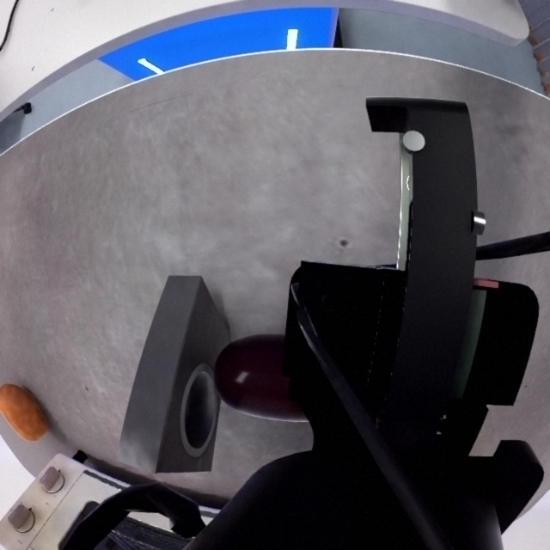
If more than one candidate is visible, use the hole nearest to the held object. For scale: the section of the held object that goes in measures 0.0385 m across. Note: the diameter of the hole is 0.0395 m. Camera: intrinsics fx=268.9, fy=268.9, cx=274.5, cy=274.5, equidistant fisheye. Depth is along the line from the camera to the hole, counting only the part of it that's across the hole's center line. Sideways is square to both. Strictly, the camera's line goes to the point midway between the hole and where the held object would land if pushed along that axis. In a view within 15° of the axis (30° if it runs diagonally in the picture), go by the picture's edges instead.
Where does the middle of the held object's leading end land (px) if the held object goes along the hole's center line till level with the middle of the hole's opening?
[208, 368]

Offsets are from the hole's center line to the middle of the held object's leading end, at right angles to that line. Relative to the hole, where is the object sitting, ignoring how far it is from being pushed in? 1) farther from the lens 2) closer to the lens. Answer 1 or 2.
1

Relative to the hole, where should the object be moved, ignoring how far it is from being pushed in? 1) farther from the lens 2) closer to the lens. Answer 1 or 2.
2

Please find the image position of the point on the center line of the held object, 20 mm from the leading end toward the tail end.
[254, 375]

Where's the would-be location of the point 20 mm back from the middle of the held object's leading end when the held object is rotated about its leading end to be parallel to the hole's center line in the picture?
[254, 372]

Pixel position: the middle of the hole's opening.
[201, 410]

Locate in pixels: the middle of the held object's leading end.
[215, 369]

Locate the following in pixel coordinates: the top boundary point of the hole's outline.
[205, 371]

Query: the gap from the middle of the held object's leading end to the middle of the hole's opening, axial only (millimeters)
4.1

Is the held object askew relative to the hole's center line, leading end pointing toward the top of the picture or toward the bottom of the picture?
Up

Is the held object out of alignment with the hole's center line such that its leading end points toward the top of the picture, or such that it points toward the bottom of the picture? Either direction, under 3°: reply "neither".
Up

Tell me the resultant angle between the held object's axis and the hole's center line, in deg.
4
